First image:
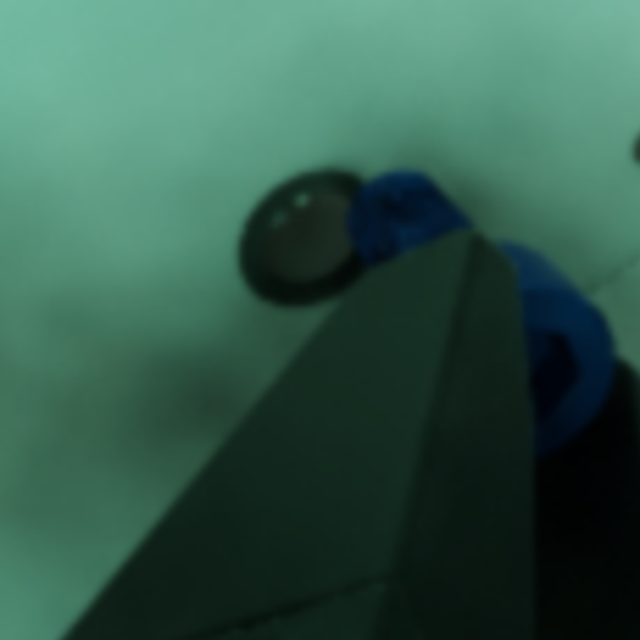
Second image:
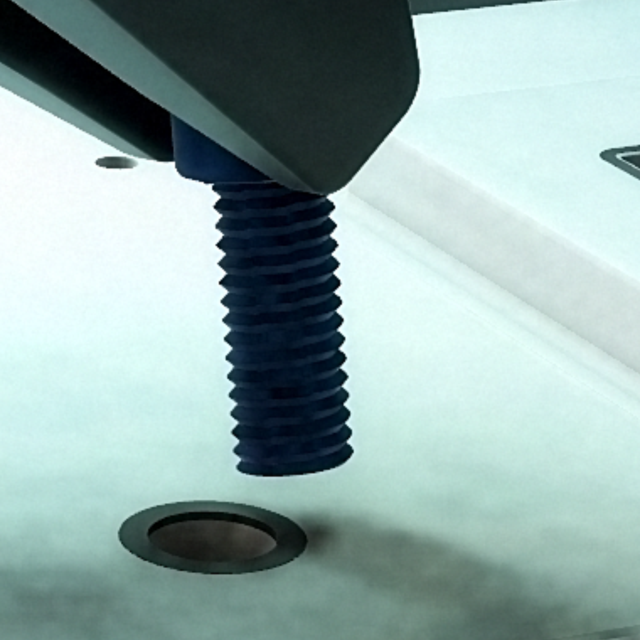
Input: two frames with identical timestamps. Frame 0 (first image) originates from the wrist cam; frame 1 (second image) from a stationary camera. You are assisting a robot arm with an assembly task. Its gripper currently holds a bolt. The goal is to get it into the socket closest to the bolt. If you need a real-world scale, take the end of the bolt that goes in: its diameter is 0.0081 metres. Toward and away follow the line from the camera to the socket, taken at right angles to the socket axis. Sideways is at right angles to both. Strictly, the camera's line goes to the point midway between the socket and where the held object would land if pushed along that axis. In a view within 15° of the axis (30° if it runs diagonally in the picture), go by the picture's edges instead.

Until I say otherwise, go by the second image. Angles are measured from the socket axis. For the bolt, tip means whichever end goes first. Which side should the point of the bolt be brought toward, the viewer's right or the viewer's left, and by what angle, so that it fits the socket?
The viewer's left, 7°

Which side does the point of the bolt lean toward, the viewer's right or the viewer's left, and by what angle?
The viewer's right, 7°

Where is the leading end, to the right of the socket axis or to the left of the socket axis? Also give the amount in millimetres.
5.2 mm right

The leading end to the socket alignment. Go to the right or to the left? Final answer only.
left

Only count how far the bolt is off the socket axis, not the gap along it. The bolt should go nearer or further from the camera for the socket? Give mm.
Nearer, 3.6 mm.

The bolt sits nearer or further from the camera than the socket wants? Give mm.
Further, 3.6 mm.

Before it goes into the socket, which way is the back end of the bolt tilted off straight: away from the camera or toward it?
The back end is tilted 8° away from the camera.
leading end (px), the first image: (394,214)
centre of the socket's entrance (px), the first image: (312,239)
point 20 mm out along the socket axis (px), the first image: (419,376)
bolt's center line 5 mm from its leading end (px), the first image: (414,238)
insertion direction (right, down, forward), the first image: [-0.38, -0.43, 0.82]
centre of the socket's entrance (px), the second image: (212,536)
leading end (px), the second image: (294,462)
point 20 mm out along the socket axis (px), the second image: (225,256)
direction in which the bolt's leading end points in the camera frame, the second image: [0.10, 0.97, 0.24]
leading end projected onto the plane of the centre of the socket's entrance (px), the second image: (290,520)
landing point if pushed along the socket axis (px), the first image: (372,189)
